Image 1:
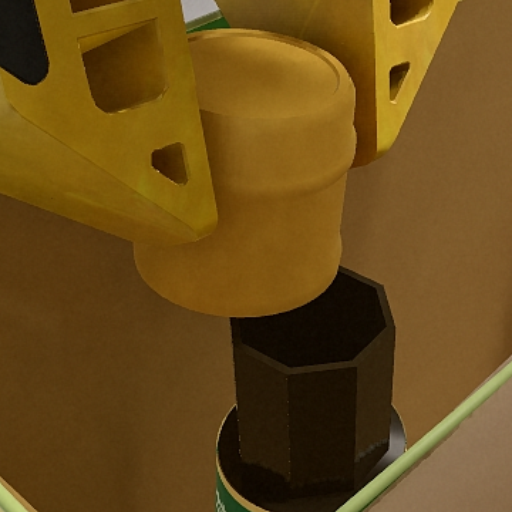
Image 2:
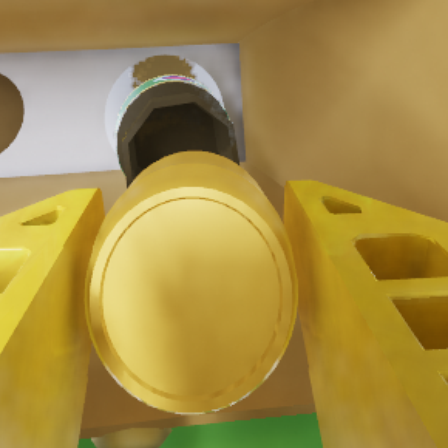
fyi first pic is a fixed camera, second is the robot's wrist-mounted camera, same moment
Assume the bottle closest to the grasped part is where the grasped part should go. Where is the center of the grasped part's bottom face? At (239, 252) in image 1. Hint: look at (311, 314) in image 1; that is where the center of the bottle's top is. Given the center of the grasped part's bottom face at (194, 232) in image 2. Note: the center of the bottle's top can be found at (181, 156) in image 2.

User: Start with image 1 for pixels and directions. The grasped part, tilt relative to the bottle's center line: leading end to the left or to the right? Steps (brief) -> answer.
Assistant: Leading end at (239, 252)
30 mm back along its center line: (249, 93)
If it were straight, that would be at (229, 96)
The difference has a component of 19.7 px to the right
At about 6.76 px/mm, that's 19.7 / 6.76 = 2.9 mm
Its back end leans asin(2.9 / 30) = 6° that way, so its leading end points to the left
Final answer: Left
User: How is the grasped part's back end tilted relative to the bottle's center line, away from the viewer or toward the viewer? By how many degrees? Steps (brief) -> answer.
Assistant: If it were straight, the grasped part would be seen about 52° from end-on
It's seen about 54° from end-on
Its back end leans 54 - 52 = 2° away from the viewer, so its leading end points toward the viewer
Final answer: Away, 2 deg
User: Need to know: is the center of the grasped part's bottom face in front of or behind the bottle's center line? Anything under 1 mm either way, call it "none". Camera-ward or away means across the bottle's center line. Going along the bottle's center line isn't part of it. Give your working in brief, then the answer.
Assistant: Leading end at (239, 252), bottle at (311, 314)
Gap along the axis ≈ 6.1 mm
Pushed straight on, it lands at (240, 280)
Its miss has a component of 37.3 px away from the viewer
Scale that way ≈ 3.9 px/mm
Offset = 37.3 / 3.9 = 9.6 mm
Final answer: Behind
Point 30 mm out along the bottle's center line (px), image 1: (310, 163)
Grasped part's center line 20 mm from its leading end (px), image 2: (192, 263)
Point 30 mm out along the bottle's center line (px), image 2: (191, 183)
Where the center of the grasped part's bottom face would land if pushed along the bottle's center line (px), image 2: (191, 224)
